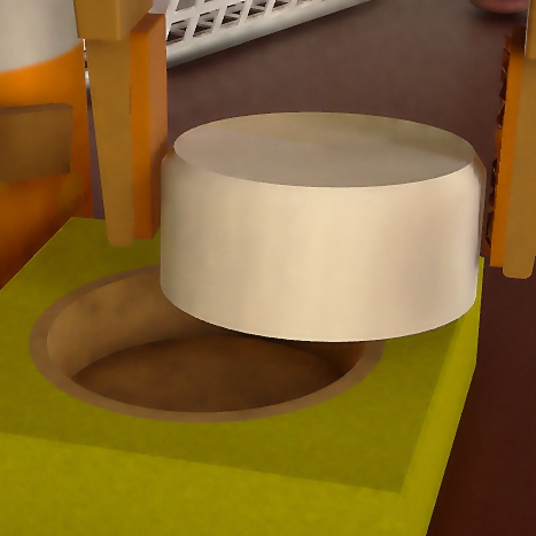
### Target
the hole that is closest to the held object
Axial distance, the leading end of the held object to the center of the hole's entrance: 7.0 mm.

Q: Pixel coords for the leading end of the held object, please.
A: (316, 283)

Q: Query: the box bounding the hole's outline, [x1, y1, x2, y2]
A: [47, 267, 366, 412]

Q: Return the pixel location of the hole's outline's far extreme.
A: (210, 267)

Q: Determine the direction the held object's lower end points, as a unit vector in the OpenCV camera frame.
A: [0.01, 0.93, 0.37]

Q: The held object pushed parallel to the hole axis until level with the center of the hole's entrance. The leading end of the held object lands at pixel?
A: (315, 322)

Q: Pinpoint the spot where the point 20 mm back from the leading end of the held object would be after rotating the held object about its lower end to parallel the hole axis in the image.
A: (318, 169)

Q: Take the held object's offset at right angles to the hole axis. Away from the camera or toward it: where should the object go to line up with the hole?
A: Toward it

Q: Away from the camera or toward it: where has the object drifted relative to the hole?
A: Away from it

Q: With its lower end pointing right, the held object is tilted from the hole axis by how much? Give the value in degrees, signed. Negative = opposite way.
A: -1.7

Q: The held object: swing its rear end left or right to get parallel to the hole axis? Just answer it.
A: Left

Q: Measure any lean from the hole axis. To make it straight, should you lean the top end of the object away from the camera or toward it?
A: toward

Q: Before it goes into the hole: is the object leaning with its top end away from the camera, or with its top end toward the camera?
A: away
